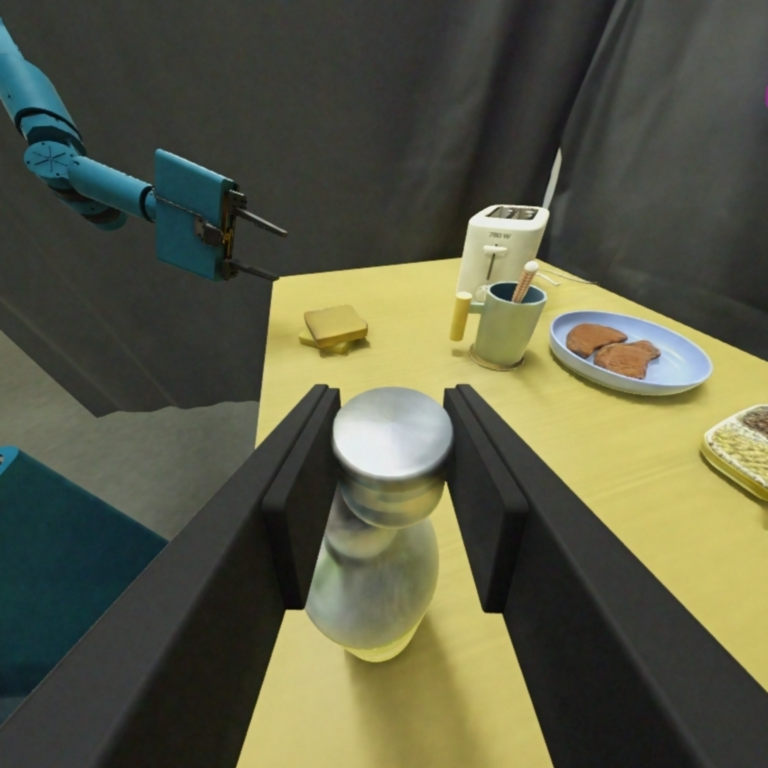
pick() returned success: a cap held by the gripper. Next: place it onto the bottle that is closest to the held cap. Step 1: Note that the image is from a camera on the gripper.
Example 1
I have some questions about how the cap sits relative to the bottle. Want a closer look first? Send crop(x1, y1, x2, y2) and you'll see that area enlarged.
crop(290, 370, 540, 620)
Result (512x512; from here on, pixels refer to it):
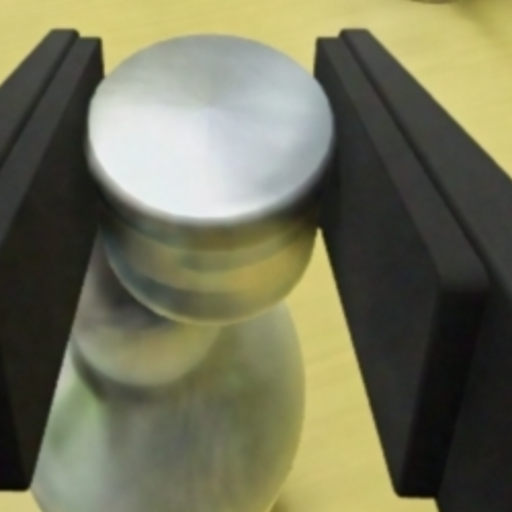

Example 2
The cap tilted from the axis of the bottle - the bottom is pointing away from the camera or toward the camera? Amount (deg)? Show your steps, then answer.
Bottom at [208, 220]
20 mm back along its center line: [209, 121]
If it were straight, that would be at [209, 131]
The difference has a component of 10.3 px away from the camera
At about 7.05 px/mm, that's 10.3 / 7.05 = 1.5 mm
Its back end leans asin(1.5 / 20) = 4° that way, so its bottom points toward the camera
Answer: toward, 4 degrees

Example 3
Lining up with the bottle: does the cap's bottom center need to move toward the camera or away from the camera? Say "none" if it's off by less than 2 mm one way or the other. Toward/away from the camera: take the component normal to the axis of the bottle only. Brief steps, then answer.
Bottom at [208, 220], bottle at [137, 237]
Gap along the axis ≈ 7.7 mm
Pushed straight on, it lands at [208, 246]
Its miss has a component of 16.7 px toward the camera
Scale that way ≈ 6.43 px/mm
Offset = 16.7 / 6.43 = 2.6 mm
Answer: away
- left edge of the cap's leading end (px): [103, 231]
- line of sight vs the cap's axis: 33 degrees
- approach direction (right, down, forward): [0.02, 0.74, 0.67]
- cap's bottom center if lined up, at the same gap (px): [132, 211]
